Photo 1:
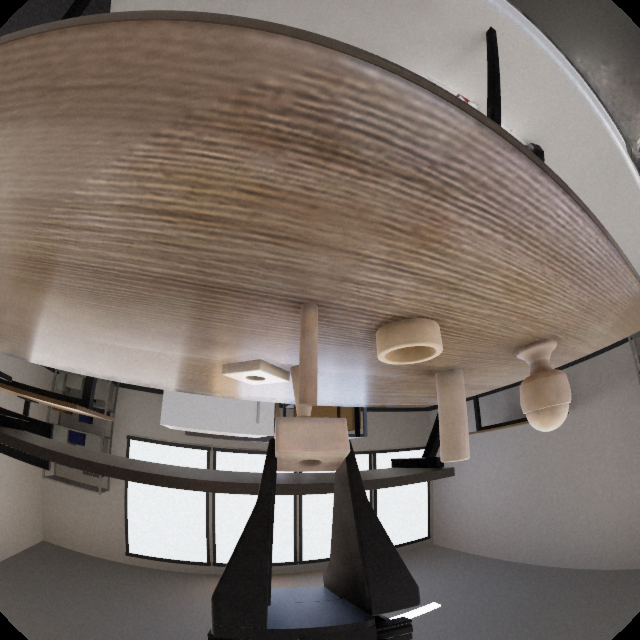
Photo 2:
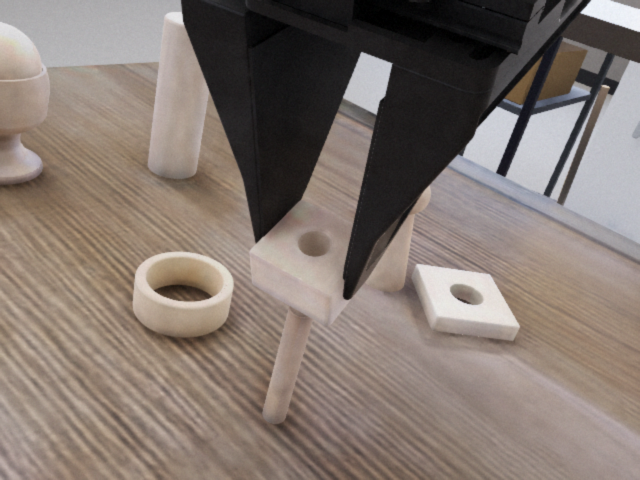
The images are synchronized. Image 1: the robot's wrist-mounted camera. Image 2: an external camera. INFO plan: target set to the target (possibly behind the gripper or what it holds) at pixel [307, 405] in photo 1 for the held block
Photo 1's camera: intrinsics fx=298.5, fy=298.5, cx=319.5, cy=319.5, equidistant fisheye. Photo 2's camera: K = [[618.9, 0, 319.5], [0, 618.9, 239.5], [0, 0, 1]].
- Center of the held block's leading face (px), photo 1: (307, 430)
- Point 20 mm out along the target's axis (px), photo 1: (307, 449)
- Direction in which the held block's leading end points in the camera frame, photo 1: [-0.07, -0.71, 0.70]
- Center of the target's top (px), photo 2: (302, 308)
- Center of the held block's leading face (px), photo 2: (313, 276)
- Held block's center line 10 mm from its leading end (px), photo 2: (313, 255)
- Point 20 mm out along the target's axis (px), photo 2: (315, 258)
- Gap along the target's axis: 11.4 mm
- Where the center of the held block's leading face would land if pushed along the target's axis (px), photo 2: (306, 303)
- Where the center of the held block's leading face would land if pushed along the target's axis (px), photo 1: (308, 406)
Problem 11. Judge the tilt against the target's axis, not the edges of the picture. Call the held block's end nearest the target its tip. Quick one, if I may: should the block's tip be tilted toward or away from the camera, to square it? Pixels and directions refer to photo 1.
Toward
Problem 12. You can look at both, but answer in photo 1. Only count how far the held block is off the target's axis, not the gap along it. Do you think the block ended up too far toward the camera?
No
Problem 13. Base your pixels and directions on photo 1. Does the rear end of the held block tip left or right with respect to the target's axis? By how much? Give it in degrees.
3.2° right
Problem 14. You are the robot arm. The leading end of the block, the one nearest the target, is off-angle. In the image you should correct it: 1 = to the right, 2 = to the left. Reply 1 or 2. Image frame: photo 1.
1
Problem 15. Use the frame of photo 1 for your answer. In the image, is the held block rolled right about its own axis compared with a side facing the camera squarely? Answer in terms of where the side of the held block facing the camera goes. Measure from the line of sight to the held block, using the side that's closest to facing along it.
Yes
